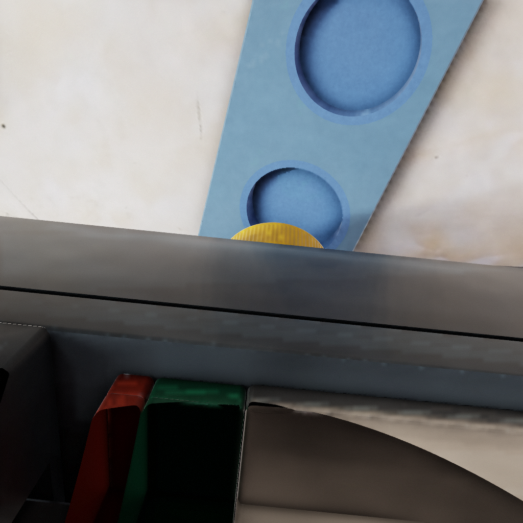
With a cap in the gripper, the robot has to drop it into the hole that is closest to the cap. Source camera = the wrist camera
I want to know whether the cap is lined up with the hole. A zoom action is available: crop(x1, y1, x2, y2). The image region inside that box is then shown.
crop(180, 120, 420, 360)
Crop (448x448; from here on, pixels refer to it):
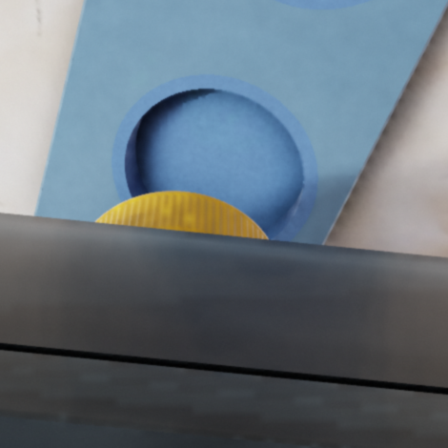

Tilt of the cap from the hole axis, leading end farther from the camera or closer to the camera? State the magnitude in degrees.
5° farther

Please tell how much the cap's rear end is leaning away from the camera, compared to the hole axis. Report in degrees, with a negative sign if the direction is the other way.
-5
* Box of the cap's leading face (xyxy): [73, 190, 281, 365]
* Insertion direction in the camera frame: [0.26, -0.53, 0.81]
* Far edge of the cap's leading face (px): (143, 360)

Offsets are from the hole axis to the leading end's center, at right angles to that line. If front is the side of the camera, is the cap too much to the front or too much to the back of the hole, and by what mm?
Too much to the back, 2 mm.

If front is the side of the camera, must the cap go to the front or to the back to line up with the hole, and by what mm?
To the front, 2 mm.
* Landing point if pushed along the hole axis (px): (217, 187)

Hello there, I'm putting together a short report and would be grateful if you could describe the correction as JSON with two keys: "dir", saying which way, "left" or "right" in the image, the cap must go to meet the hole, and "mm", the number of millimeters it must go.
{"dir": "left", "mm": 2}

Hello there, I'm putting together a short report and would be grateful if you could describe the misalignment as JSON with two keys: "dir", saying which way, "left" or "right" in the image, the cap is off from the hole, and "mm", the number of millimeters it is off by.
{"dir": "right", "mm": 2}
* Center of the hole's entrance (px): (211, 176)
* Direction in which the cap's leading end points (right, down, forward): [0.08, -0.52, 0.85]

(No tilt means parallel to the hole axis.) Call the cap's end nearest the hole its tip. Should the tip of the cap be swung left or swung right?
It should be swung right.

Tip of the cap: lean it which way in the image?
Right
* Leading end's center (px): (176, 284)
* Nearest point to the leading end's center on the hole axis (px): (167, 270)
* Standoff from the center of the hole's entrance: 31 mm
